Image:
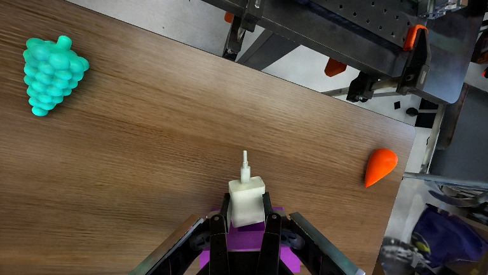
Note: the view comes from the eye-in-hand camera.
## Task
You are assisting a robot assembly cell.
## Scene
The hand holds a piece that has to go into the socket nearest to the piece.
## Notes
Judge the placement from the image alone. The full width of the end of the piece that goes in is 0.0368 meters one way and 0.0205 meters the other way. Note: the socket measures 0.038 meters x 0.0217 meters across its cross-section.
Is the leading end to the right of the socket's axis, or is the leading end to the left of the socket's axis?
left

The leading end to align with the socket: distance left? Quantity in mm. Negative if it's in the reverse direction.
-6.9

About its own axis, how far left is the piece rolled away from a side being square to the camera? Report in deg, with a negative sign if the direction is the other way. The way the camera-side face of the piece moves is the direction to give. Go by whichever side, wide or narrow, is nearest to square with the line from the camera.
-13.6

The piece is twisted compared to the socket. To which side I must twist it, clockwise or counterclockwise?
Clockwise

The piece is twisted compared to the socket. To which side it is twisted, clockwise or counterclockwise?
Counterclockwise

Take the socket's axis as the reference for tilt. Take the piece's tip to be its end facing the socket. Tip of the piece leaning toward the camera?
No

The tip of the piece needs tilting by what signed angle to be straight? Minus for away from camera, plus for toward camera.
+13.1°

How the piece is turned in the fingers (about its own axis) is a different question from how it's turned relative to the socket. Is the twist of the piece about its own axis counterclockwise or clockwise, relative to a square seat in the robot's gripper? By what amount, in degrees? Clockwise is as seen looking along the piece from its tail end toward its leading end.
counterclockwise, 15.4°

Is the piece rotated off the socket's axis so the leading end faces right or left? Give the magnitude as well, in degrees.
left, 0.2°
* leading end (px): (247, 223)
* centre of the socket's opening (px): (253, 225)
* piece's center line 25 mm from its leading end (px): (246, 207)
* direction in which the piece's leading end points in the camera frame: [0.02, 0.93, 0.36]
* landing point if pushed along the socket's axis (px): (247, 226)
